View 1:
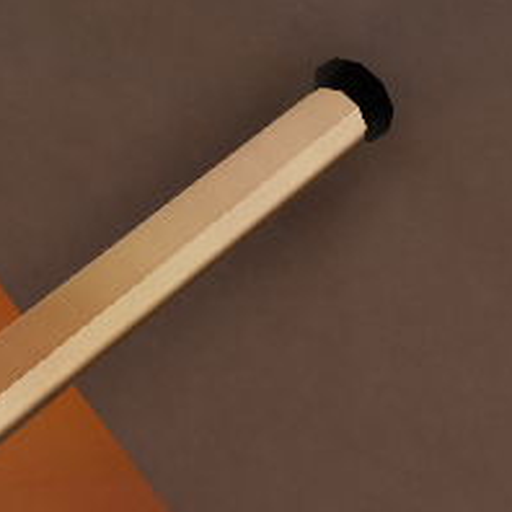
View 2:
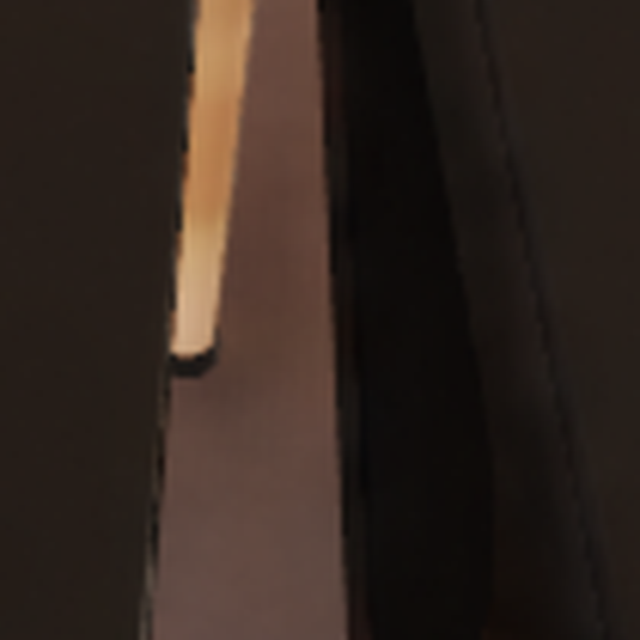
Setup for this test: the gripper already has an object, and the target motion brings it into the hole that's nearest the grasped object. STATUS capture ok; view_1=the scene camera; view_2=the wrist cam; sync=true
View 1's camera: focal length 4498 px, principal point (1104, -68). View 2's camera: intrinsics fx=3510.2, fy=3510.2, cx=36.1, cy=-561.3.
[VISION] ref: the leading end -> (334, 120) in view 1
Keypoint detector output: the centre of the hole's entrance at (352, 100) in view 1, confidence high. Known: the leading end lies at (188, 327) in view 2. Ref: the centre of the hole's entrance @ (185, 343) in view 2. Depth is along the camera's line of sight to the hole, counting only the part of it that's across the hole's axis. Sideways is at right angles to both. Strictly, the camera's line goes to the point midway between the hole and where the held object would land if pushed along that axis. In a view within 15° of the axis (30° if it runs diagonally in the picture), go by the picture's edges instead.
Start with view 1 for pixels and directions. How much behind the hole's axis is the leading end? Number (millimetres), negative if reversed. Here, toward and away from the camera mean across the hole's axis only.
+0.3
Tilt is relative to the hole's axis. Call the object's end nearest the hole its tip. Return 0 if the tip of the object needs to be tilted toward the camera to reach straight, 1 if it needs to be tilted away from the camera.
0
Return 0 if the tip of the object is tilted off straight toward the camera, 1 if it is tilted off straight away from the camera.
1
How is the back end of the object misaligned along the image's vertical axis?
Tilted up
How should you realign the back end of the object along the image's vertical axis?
Tilt it down
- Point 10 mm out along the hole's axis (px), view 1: (249, 189)
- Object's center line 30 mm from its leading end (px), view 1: (2, 386)
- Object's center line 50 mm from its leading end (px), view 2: (214, 17)
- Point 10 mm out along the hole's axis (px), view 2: (192, 282)
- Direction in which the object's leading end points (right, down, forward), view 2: [0.01, 0.56, 0.83]
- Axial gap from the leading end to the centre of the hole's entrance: 1.8 mm
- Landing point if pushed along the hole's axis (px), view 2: (186, 338)
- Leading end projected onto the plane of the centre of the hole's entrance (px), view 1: (352, 105)
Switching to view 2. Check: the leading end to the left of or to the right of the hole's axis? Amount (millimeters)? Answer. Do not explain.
Right, 0.1 mm
